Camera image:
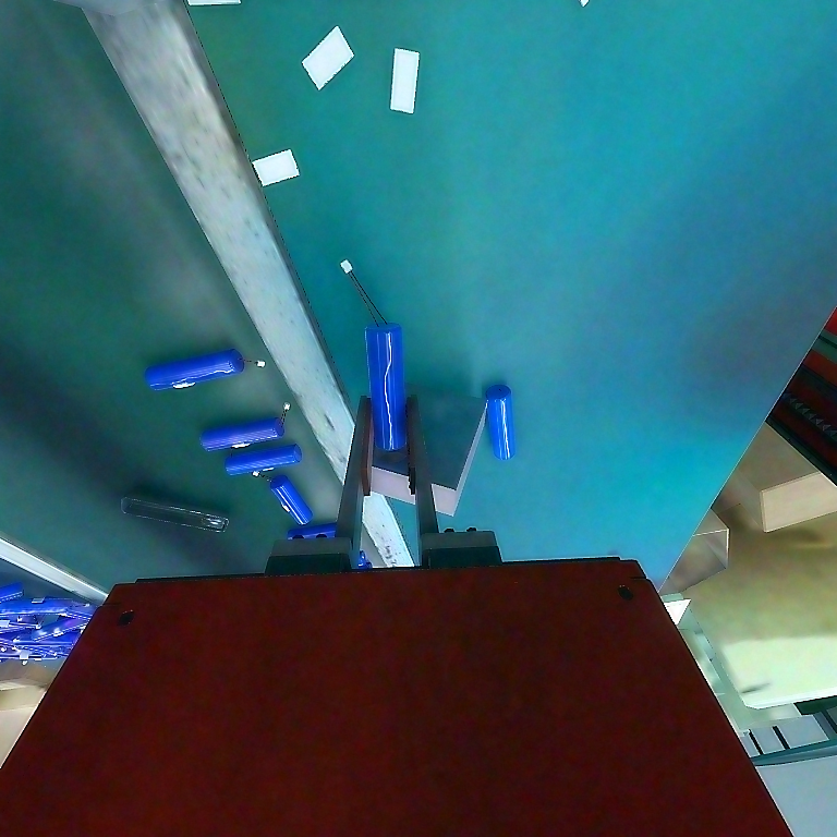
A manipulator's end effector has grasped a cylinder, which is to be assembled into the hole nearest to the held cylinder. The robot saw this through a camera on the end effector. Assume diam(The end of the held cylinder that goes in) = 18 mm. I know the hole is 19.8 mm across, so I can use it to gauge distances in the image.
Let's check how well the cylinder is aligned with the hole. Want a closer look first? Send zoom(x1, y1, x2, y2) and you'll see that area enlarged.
zoom(290, 300, 480, 490)
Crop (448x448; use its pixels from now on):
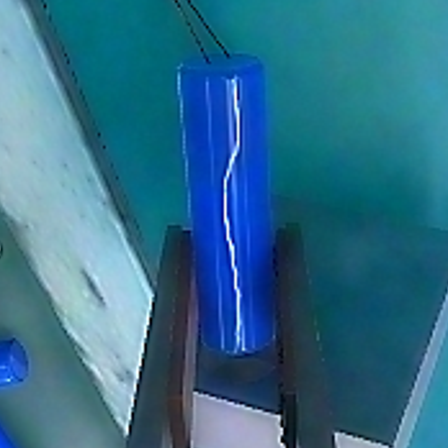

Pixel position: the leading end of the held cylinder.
(238, 337)

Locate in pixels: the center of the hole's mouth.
(241, 352)

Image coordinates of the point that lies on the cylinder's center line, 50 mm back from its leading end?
(225, 139)

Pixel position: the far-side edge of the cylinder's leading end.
(236, 319)

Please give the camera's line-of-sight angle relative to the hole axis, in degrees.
43°

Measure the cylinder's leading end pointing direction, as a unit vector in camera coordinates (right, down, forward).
[0.02, 0.89, 0.45]

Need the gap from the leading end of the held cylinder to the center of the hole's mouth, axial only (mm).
5.1 mm

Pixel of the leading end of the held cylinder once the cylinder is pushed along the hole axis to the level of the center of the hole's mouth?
(239, 351)

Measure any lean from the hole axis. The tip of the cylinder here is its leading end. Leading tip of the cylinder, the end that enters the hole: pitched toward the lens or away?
Toward the lens

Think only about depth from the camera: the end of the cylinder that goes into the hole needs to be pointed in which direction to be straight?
Away from the camera

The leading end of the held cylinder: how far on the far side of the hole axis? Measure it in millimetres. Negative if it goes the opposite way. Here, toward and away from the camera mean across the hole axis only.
0.3

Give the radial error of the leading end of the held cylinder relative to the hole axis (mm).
0.5 mm
